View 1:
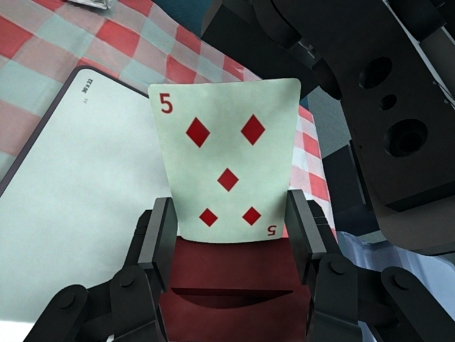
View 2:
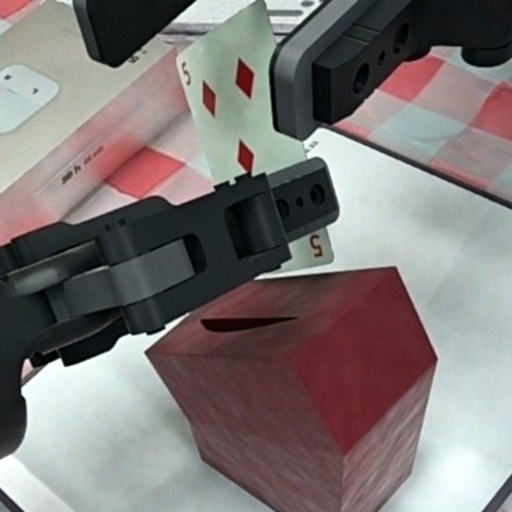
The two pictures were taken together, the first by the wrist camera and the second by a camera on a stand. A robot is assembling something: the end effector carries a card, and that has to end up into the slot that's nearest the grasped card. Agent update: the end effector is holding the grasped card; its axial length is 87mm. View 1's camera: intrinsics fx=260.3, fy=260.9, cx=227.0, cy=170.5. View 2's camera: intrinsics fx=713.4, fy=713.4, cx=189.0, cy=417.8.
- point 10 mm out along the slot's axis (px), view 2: (223, 302)
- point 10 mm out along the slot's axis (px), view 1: (230, 293)
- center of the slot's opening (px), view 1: (231, 298)
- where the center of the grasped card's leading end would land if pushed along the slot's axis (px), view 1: (231, 243)
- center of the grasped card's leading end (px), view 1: (231, 240)
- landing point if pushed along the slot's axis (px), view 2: (287, 281)

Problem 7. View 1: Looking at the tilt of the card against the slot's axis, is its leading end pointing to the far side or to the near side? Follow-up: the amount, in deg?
near side, 15°

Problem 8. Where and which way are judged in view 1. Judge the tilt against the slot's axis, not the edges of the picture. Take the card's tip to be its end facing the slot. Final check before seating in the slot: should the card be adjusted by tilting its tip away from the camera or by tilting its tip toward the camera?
It should be adjusted by tilting its tip 15° away from the camera.

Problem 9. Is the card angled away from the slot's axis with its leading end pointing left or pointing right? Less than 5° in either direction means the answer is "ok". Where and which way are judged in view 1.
ok

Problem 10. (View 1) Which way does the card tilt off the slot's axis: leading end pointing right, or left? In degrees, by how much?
right, 1°
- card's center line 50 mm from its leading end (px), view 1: (227, 166)
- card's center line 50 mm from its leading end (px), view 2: (243, 138)

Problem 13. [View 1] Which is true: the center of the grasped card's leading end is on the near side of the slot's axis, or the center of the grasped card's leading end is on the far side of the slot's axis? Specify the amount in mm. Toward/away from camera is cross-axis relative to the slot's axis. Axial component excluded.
far side, 29 mm

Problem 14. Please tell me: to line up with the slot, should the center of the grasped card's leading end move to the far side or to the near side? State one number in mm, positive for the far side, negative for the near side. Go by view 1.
-29
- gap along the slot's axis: 4 mm
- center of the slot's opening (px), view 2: (236, 325)
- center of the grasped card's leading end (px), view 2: (282, 272)
